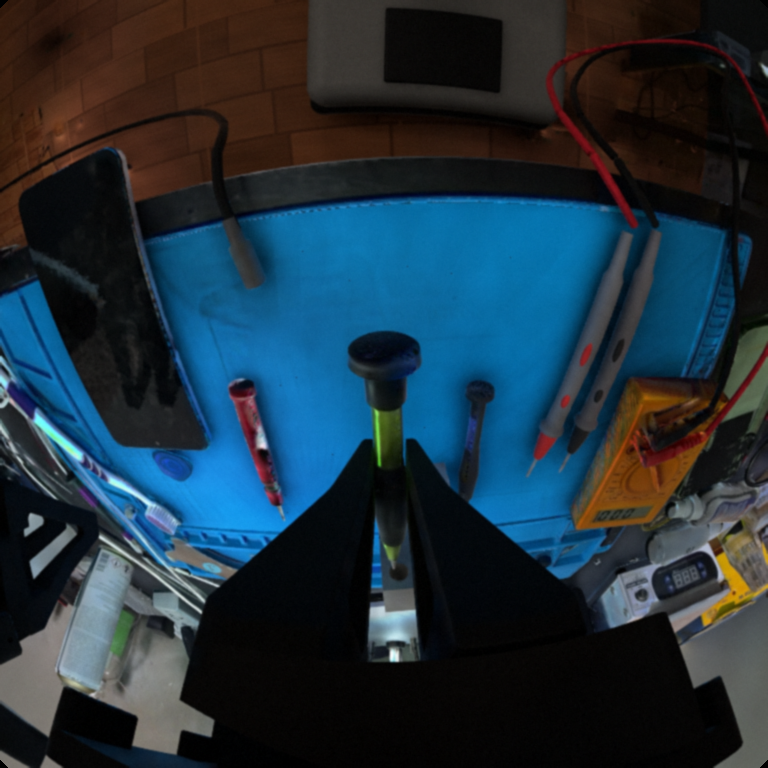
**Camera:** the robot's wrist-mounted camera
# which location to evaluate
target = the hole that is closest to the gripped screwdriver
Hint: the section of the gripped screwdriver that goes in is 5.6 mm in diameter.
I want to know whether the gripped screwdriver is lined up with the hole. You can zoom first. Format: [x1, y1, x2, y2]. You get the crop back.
[350, 510, 450, 610]
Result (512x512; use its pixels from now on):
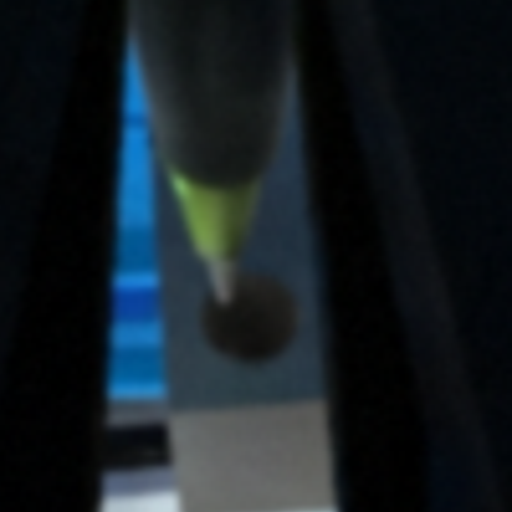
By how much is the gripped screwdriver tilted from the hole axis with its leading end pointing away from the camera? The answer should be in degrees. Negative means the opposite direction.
-1
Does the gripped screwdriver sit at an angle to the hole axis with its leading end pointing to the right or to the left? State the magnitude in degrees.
0 degrees
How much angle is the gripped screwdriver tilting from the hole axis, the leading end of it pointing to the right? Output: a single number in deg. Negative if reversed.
0
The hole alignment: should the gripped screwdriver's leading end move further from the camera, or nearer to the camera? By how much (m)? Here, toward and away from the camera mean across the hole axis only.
nearer, 0.0005 m
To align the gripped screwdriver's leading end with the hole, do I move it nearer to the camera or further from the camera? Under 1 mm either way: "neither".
neither
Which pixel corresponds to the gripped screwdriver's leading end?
(225, 298)
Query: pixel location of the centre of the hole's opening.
(249, 317)
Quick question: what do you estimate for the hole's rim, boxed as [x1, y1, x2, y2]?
[199, 273, 300, 362]
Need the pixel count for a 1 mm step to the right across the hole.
11.5
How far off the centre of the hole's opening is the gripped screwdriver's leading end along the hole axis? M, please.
0.0032 m
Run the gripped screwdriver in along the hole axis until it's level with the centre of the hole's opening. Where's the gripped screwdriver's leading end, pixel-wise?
(226, 313)
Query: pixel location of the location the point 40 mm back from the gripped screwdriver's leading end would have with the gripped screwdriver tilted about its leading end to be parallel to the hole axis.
(211, 54)
